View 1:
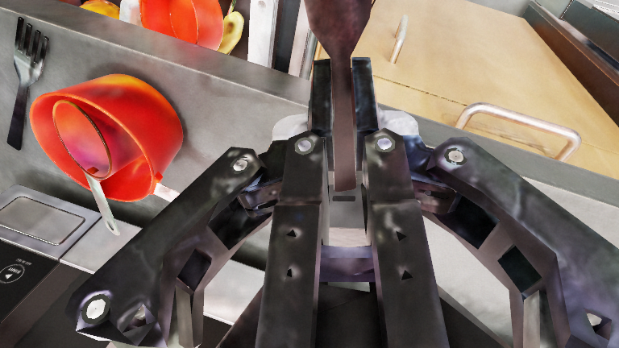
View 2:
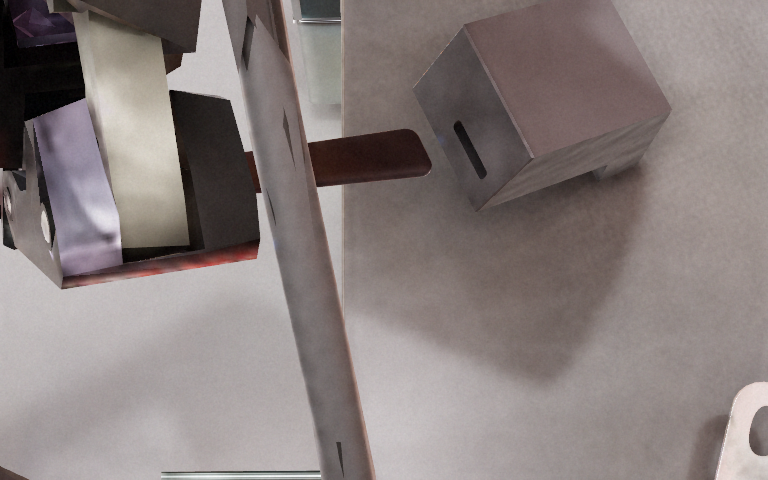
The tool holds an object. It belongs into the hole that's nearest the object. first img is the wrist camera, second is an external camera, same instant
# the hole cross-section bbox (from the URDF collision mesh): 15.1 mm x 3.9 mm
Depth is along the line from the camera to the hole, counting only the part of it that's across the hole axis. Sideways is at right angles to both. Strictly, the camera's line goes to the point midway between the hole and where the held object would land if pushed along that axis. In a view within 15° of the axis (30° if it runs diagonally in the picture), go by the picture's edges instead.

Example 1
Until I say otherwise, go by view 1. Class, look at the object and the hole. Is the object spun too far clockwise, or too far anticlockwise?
anticlockwise

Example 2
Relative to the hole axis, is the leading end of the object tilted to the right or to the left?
Left

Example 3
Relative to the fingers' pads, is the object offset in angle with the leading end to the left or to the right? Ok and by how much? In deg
0°

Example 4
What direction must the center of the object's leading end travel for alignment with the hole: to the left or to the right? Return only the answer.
Left

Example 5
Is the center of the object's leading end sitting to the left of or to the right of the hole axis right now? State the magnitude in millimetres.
Right, 3.3 mm
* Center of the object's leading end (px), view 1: [345, 189]
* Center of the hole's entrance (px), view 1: [343, 198]
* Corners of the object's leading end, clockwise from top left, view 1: [334, 189], [355, 186], [356, 189], [335, 193]
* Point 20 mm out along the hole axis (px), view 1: [336, 183]
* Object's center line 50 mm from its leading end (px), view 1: [343, 139]
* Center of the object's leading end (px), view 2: [424, 151]
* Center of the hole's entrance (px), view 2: [469, 149]
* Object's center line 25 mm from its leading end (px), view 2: [324, 163]
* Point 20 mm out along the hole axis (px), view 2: [400, 172]
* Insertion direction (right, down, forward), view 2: [0.82, -0.29, 0.49]
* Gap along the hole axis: 11.1 mm
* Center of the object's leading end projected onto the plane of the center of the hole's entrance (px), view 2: [462, 138]
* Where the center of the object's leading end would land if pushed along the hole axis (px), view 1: [349, 197]

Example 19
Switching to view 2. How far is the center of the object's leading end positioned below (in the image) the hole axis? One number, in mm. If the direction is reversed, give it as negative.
-3.0

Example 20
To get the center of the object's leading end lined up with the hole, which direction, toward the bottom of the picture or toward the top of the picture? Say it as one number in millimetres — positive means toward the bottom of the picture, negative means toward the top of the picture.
3.0
